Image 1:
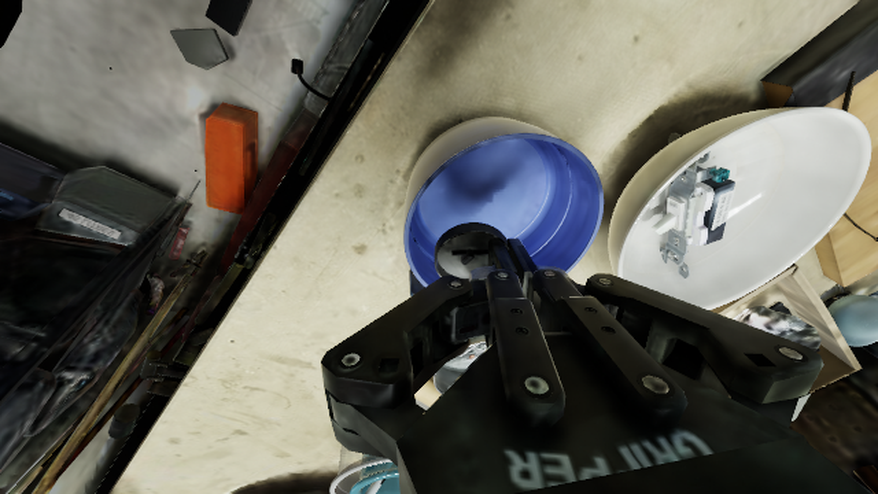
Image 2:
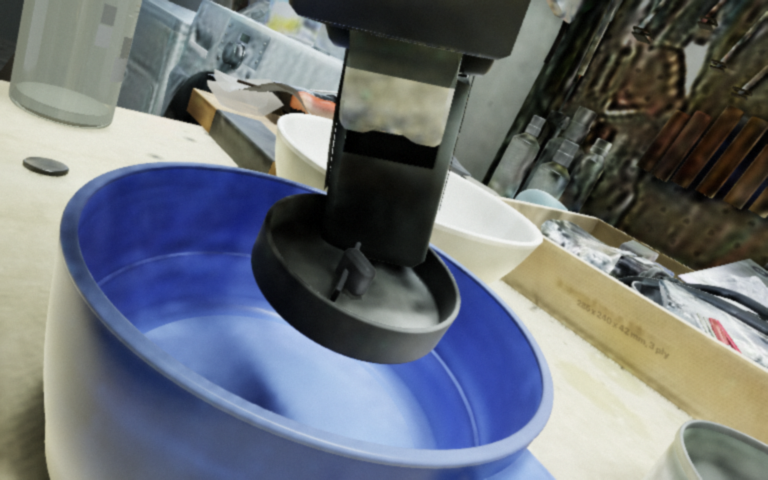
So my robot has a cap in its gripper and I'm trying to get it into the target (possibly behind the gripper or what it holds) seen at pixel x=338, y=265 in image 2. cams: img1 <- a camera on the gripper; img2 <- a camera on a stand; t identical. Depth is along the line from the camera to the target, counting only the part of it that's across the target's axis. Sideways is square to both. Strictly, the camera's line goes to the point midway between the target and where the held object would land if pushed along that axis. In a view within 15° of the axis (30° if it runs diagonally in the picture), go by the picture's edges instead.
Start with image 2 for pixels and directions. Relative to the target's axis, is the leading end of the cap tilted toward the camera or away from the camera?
Away
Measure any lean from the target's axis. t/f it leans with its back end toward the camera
true
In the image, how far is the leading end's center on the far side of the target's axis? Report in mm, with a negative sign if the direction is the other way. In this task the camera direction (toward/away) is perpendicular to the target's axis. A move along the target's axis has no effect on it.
-19.6
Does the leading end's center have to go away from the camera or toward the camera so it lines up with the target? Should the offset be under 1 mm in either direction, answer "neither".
Away
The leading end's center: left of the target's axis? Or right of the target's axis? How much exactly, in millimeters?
Right, 3.9 mm
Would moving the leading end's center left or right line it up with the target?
Left
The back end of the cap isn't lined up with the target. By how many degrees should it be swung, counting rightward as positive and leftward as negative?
-3°
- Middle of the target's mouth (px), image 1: (505, 236)
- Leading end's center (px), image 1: (471, 251)
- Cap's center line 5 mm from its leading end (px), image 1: (472, 258)
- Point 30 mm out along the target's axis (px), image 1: (525, 272)
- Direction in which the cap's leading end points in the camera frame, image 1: [-0.01, -0.64, 0.77]
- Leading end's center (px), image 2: (350, 286)
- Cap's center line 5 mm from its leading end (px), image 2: (361, 266)
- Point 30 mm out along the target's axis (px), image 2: (392, 145)
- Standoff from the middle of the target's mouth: 5.6 mm
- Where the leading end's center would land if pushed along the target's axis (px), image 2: (338, 310)
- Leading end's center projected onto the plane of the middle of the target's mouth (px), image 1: (468, 245)
